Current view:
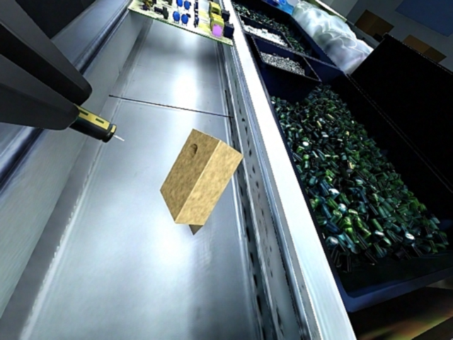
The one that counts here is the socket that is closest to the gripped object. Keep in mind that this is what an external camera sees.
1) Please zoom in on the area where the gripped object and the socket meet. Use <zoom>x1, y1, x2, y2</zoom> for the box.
<zoom>0, 10, 220, 230</zoom>
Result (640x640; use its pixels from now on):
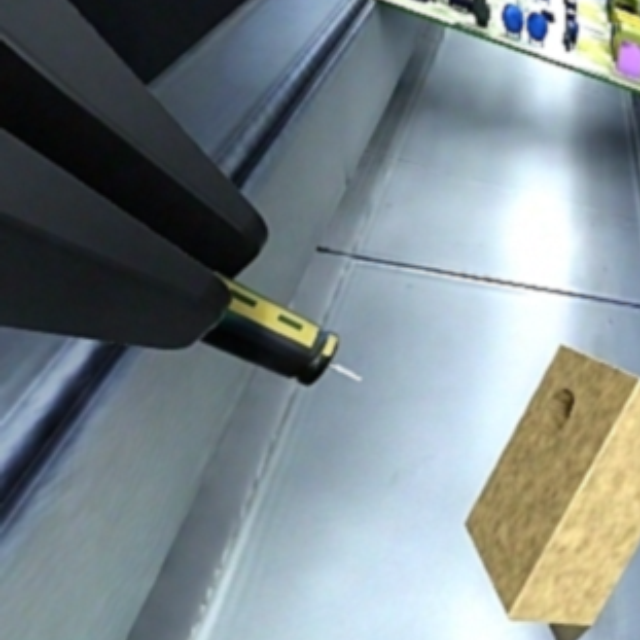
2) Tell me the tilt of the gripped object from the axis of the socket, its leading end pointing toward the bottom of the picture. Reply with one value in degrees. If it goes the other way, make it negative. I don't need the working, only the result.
4
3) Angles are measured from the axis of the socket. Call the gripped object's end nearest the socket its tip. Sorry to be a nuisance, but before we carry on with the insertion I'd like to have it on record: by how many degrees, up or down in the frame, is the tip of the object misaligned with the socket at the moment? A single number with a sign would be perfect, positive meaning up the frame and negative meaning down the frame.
-4°
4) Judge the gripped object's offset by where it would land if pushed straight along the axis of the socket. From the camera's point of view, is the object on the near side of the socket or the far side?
The far side.
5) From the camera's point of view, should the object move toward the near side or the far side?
Toward the near side.
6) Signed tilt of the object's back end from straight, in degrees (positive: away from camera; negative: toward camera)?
-5°
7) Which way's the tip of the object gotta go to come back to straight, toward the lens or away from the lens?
Toward
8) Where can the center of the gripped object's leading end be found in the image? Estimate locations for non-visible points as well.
(357, 377)
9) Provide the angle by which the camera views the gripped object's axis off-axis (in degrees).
79°
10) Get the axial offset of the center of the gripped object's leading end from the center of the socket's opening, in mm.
30 mm
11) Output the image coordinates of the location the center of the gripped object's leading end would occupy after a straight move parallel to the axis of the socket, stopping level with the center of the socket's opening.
(533, 447)
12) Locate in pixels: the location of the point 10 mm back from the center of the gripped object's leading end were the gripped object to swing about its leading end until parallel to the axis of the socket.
(269, 341)
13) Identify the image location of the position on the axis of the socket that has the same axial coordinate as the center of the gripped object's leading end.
(384, 327)
